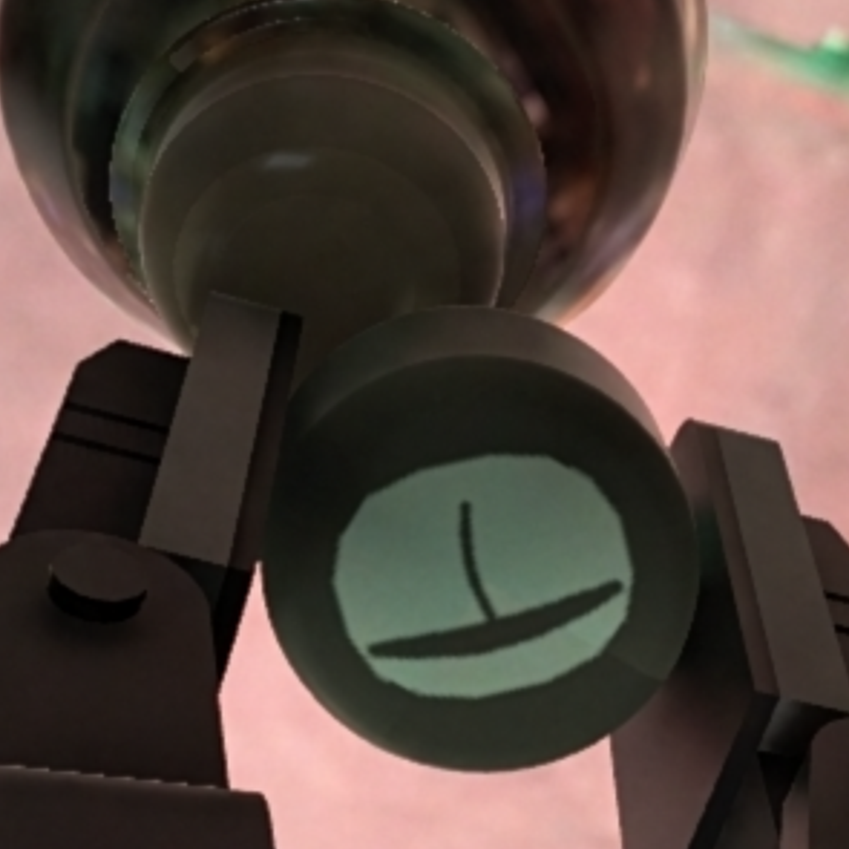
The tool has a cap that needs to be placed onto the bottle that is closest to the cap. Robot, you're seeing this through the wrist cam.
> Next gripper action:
Tilt the cap's rear end 2.9° left and 10.9° farther from the camera, pivoting on its leading end. Move the cap 12 mm left and 13 mm closer to the camera. Then guide it straight on.

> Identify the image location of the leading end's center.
(469, 499)

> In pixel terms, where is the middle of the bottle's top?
(317, 282)

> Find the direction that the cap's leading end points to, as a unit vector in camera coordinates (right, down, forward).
[-0.13, -0.31, 0.94]

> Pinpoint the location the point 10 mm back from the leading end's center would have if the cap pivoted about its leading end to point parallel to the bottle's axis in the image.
(466, 574)

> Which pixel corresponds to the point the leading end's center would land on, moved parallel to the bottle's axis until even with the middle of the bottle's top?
(470, 457)

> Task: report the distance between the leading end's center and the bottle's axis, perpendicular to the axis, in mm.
18
